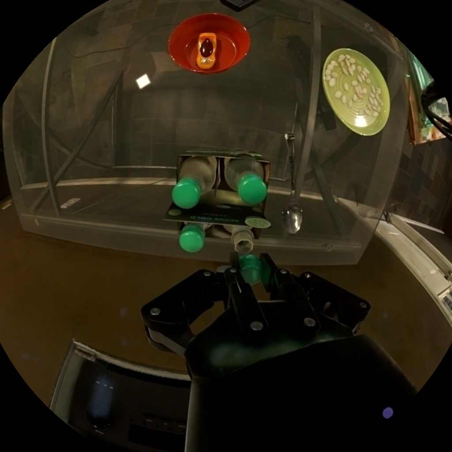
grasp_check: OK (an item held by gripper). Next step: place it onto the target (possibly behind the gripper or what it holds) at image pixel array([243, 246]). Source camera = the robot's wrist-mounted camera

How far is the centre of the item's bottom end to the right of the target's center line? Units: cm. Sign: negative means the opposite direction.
0.06

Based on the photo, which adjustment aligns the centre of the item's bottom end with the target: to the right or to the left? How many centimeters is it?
left, 0.06 cm

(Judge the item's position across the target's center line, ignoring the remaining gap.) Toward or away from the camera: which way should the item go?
Toward the camera
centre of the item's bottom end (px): (247, 264)
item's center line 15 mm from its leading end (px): (249, 275)
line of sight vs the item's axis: 42 degrees
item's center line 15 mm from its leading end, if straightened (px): (249, 275)
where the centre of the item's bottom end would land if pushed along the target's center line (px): (245, 251)
